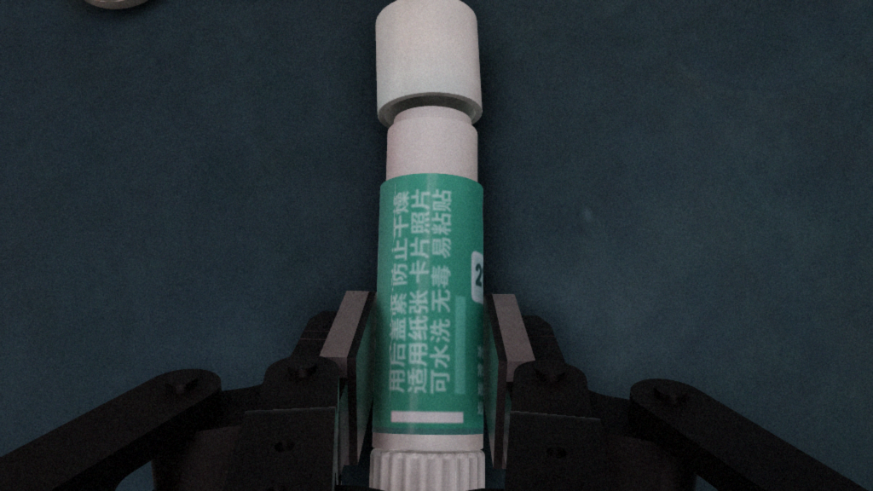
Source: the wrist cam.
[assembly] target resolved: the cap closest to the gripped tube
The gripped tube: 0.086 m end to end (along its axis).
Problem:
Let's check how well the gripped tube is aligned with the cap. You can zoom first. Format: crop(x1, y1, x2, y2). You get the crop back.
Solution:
crop(200, 0, 680, 480)
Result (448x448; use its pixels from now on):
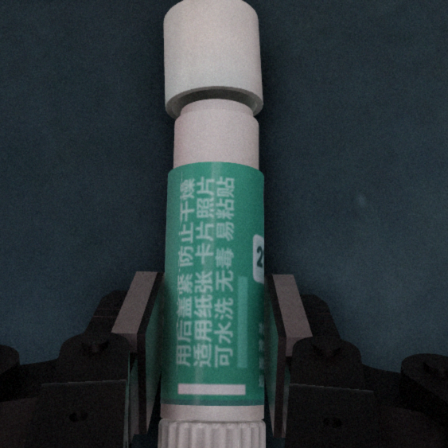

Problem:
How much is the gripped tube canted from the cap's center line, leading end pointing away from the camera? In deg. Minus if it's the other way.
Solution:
0

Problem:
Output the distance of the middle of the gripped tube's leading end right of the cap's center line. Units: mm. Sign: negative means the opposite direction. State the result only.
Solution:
1

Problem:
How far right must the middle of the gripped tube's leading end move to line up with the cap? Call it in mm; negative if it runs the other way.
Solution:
-1

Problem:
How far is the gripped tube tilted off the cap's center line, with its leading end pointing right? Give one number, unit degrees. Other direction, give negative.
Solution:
3

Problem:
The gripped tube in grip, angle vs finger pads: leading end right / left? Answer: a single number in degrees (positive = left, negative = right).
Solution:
0
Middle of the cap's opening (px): [214, 107]
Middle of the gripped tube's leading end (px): [216, 113]
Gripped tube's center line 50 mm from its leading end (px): [213, 309]
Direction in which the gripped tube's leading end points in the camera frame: [0.01, -0.97, 0.22]
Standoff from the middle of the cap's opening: 2 mm
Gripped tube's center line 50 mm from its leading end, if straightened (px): [224, 309]
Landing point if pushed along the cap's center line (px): [216, 107]
